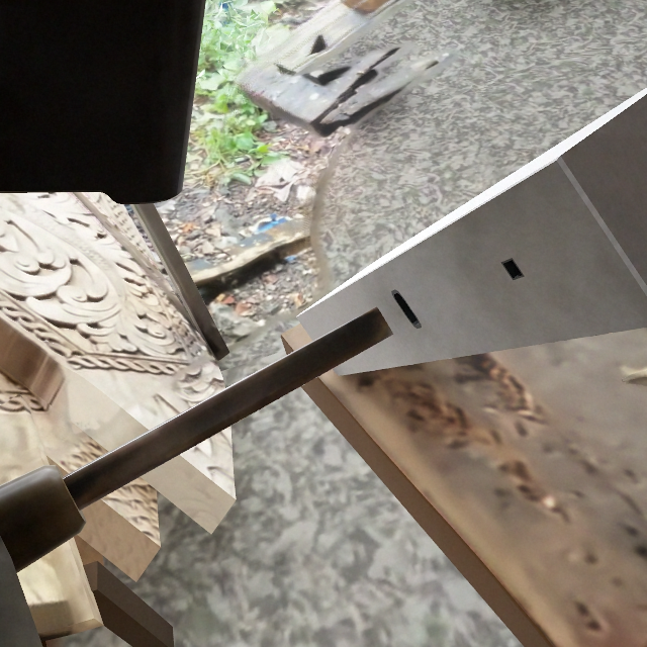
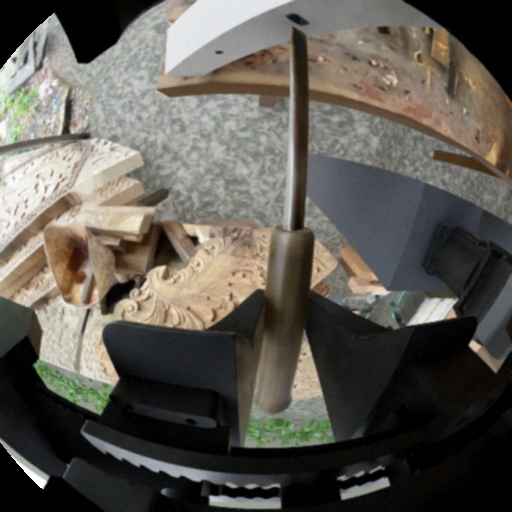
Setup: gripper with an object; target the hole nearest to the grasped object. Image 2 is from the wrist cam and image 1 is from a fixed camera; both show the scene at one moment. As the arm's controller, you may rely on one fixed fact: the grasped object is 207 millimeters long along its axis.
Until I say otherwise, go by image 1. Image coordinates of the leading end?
(385, 320)
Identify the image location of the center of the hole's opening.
(406, 309)
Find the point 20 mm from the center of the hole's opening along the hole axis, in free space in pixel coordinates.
(350, 350)
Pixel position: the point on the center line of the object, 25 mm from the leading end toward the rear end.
(309, 362)
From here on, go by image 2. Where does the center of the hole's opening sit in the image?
(297, 19)
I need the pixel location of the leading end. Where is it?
(298, 30)
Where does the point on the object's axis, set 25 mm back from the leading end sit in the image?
(299, 74)
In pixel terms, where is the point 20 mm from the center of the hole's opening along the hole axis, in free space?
(298, 54)
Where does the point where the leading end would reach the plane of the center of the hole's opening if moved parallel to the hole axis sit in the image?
(298, 18)
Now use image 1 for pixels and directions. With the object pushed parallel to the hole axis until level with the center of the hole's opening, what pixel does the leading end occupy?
(405, 305)
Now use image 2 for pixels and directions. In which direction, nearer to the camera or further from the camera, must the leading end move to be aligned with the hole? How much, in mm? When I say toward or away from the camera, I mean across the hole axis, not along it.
further, 1.5 mm
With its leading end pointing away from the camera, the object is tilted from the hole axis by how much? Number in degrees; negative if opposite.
9
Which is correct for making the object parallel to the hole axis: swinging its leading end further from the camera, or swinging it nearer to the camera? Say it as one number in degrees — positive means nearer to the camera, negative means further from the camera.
9
